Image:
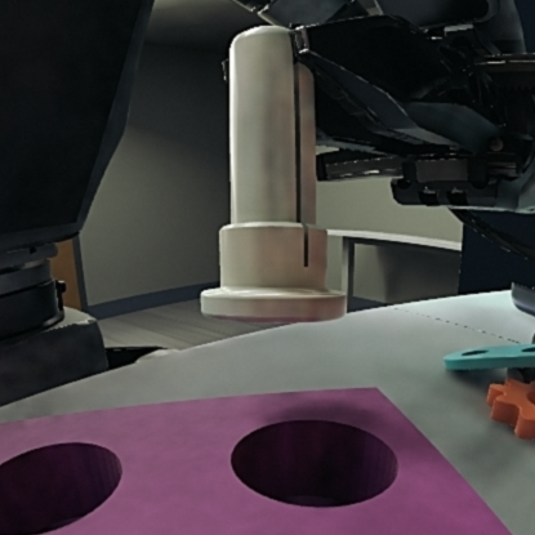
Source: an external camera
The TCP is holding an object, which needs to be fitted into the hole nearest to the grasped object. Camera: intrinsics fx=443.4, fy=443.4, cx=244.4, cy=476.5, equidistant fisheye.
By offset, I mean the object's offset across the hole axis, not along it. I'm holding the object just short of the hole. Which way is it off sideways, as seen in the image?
Left.
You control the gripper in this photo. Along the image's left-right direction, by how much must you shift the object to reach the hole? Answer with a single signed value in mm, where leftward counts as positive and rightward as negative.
-8.2 mm
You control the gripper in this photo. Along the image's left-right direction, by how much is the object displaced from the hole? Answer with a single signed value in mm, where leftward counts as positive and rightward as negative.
+8.2 mm
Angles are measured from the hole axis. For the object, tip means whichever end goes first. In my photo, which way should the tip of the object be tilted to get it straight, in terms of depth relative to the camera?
Away from the camera
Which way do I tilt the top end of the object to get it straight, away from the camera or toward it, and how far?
Toward the camera, 6 degrees
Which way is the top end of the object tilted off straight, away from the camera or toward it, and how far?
Away from the camera, 6 degrees
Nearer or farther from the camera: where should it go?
nearer
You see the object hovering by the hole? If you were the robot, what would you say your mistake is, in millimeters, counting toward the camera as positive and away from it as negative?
-14.2 mm
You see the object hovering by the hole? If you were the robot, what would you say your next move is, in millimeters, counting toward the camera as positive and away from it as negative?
+14.2 mm
